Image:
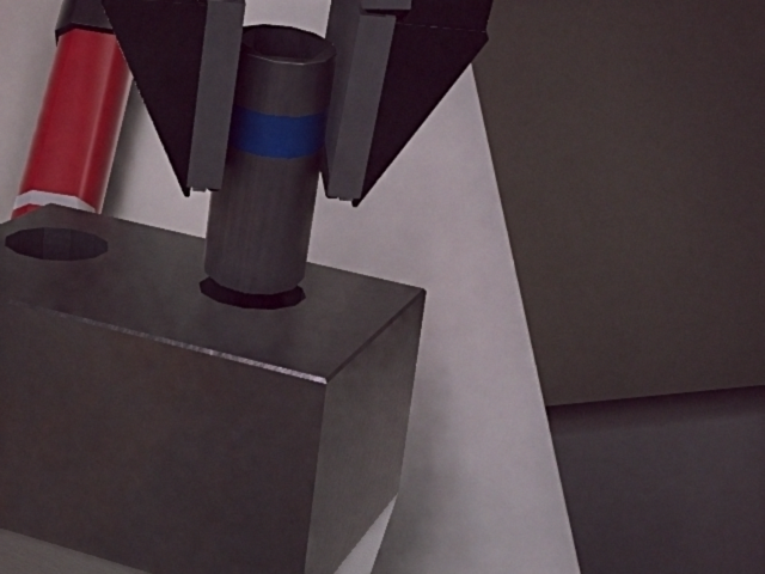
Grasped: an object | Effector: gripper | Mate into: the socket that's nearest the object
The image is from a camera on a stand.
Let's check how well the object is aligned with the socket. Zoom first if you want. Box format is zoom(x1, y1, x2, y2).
zoom(100, 0, 480, 380)
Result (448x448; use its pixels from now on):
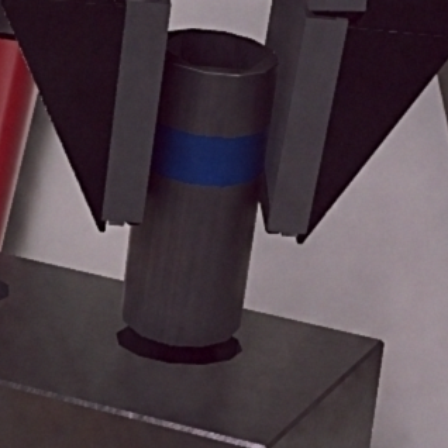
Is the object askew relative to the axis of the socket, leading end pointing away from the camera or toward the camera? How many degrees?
9 degrees away
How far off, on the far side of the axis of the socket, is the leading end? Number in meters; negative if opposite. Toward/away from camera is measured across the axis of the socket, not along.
+0.002
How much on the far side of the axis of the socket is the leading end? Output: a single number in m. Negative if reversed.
+0.002
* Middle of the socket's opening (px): [179, 341]
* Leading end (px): [180, 318]
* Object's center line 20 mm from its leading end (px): [194, 206]
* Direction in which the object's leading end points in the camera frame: [-0.15, 0.87, 0.47]
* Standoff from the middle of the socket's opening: 0.003 m
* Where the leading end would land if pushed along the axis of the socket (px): [178, 336]
